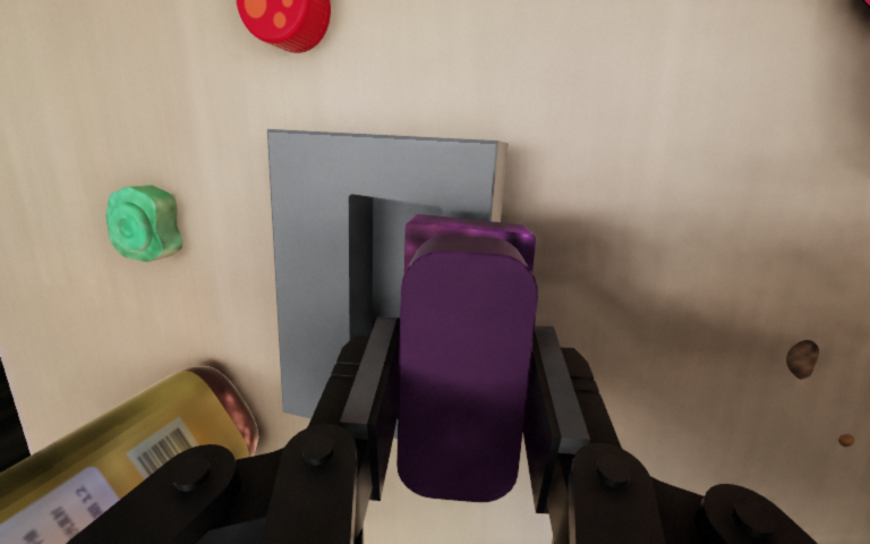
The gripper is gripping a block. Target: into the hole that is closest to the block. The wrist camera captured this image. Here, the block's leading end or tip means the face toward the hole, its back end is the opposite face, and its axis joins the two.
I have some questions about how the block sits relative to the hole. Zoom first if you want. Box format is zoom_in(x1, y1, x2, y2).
zoom_in(260, 40, 690, 470)
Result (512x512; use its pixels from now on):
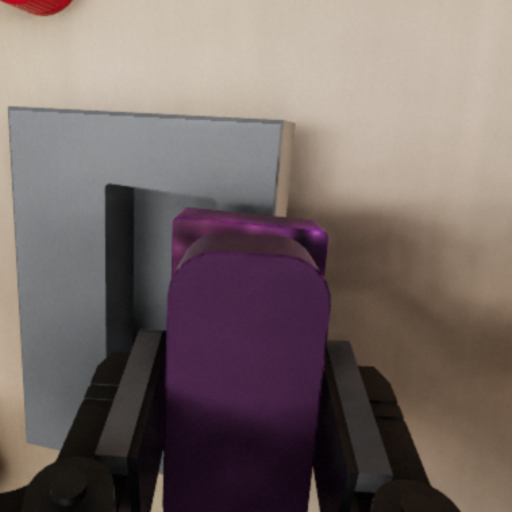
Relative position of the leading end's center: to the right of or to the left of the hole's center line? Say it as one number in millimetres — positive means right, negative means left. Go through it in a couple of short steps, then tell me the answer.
Leading end at (241, 341), hole at (156, 302)
Gap along the axis ≈ 15.6 mm
Pushed straight in, it lands at (252, 320)
Its miss has a component of 96.5 px right
Scale that way ≈ 3.4 px/mm
Offset = 96.5 / 3.4 = 28.4 mm
So: 28.4
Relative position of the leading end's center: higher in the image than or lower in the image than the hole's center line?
lower
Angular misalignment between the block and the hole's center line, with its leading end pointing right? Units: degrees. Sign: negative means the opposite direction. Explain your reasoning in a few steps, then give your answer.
Leading end at (241, 341)
30 mm back along its center line: (240, 401)
If it were straight, that would be at (209, 400)
The difference has a component of 30.3 px right
At about 5.11 px/mm, that's 30.3 / 5.11 = 5.9 mm
Its back end leans asin(5.9 / 30) = 11° that way, so its leading end points left
So: -11
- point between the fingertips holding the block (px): (240, 386)
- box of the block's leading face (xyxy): [174, 207, 318, 460]
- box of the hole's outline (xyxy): [104, 183, 217, 412]
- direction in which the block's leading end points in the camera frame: [0.07, -0.26, 0.96]
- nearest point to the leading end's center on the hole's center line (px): (134, 320)
